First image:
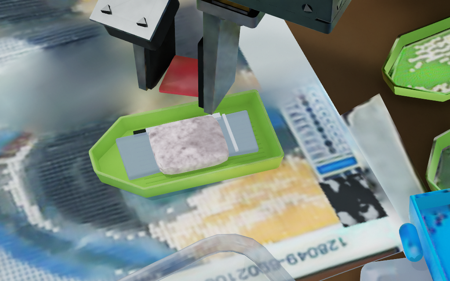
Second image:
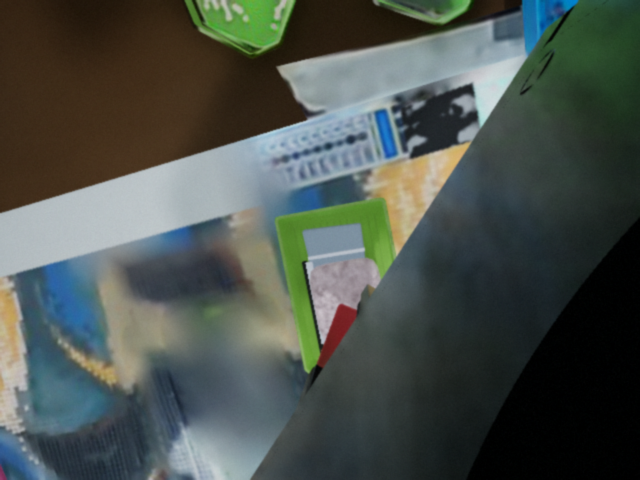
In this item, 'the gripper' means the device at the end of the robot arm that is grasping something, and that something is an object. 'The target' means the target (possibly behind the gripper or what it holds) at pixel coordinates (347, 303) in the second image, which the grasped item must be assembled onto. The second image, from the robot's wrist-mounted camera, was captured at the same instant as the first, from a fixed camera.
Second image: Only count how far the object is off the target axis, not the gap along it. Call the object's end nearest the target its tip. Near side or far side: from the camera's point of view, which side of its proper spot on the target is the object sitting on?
Near side
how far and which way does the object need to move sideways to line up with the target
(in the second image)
8 mm left
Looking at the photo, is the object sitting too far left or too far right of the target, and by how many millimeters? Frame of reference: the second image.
Too far right, 8 mm
